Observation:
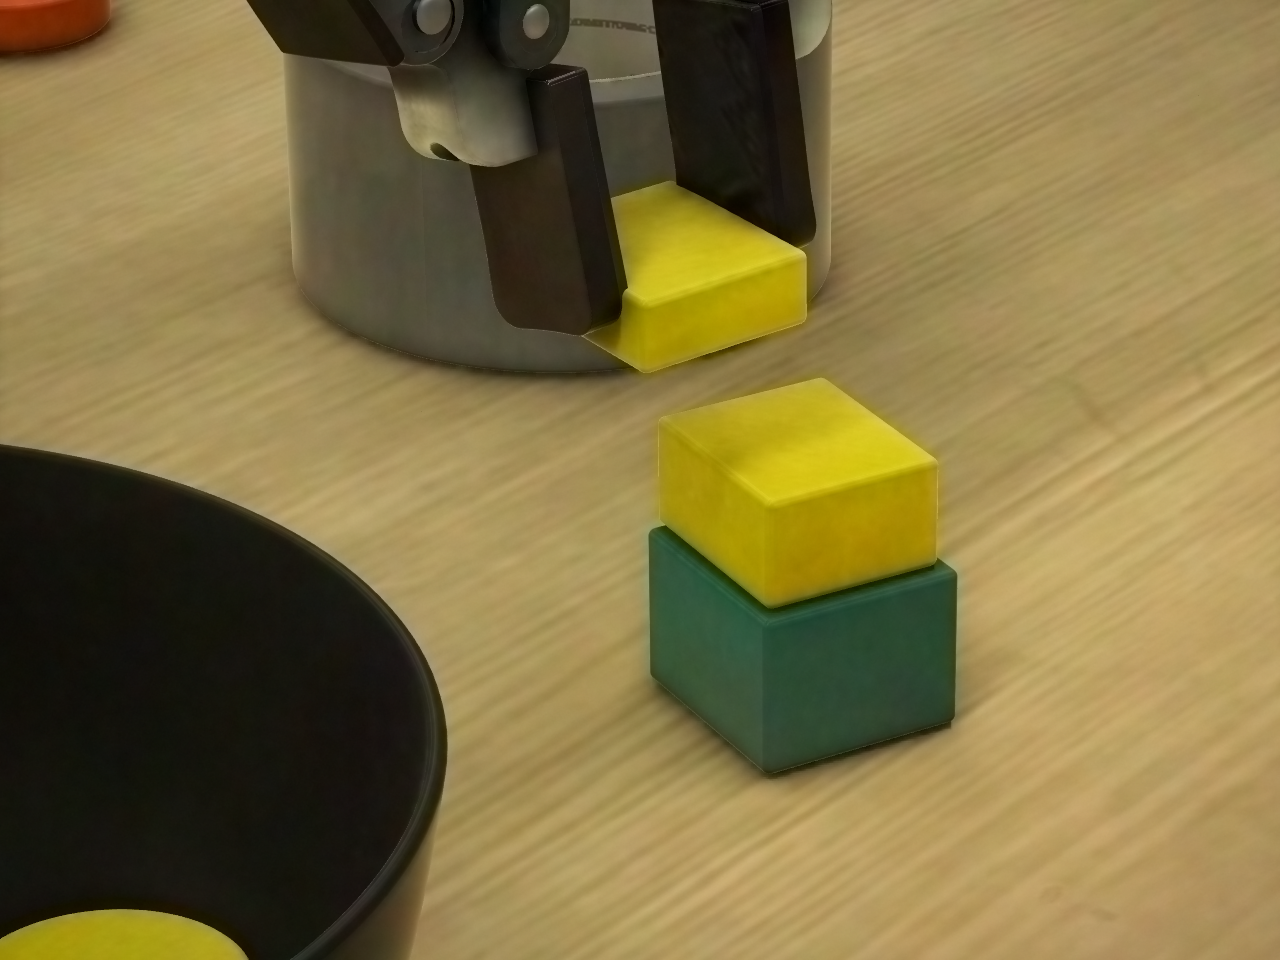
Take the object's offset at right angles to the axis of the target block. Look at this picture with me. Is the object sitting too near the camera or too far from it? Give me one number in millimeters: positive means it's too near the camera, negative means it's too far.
+2.9 mm

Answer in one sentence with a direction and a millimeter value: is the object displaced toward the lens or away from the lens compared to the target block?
It is displaced 2.9 mm toward the lens.

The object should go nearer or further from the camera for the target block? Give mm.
Further, 2.9 mm.

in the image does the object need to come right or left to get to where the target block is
right

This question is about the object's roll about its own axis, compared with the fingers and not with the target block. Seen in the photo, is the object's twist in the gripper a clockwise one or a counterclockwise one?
It's a clockwise twist.

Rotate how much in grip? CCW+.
+6°

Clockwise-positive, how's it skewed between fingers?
+6°

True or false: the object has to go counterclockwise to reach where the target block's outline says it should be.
False.
